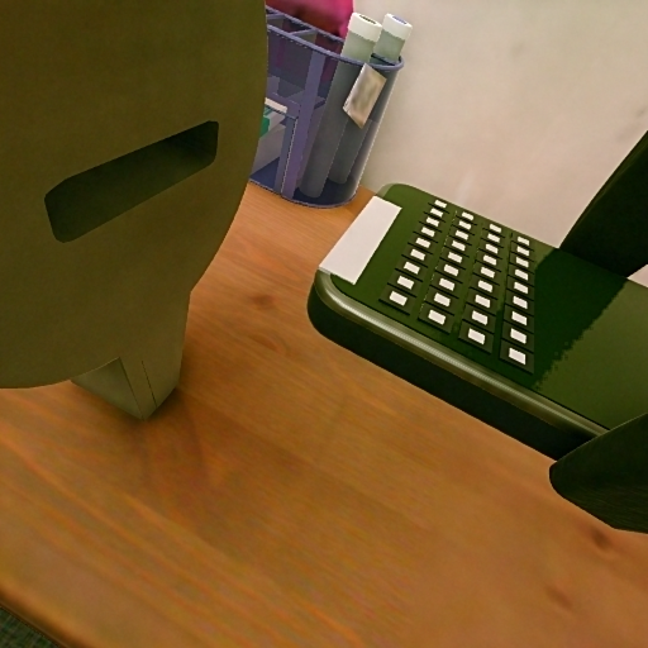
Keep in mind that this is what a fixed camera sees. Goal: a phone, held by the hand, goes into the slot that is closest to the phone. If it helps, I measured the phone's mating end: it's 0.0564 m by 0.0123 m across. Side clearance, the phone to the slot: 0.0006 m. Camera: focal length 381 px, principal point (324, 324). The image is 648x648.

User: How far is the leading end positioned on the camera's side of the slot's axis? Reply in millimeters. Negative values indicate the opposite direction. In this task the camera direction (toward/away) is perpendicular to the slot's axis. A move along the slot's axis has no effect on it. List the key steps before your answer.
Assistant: Leading end at (347, 235), slot at (152, 171)
Gap along the axis ≈ 50.3 mm
Pushed straight in, it lands at (154, 144)
Its miss has a component of 6.6 px nearer to the camera
Scale that way ≈ 2.72 px/mm
Offset = 6.6 / 2.72 = 2.4 mm
Answer: 2.4
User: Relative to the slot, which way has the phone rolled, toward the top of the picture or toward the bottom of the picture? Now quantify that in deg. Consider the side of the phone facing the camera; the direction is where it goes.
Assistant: 1 degree down
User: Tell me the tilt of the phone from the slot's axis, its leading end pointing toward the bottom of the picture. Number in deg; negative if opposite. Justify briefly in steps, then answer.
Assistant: Leading end at (347, 235)
50 mm back along its center line: (557, 333)
If it were straight, that would be at (554, 334)
The difference has a component of 1.9 px toward the top of the picture
At about 4.81 px/mm, that's 1.9 / 4.81 = 0.4 mm
Its rear end leans asin(0.4 / 50) = 0° that way
Answer: 0
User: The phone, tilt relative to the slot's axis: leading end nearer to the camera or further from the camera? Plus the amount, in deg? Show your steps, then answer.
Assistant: If it were straight, the phone would be seen about 83° from end-on
It's seen about 82° from end-on
Its rear end leans 83 - 82 = 1° nearer to the camera, so its leading end points further from the camera
Answer: 1 degree further
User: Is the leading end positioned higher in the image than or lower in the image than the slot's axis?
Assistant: higher
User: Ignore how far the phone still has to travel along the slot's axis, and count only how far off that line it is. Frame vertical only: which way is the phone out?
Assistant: Toward the top
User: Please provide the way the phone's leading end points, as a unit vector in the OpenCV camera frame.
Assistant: [-0.89, -0.44, 0.09]
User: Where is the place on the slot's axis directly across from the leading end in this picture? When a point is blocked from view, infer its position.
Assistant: (336, 260)
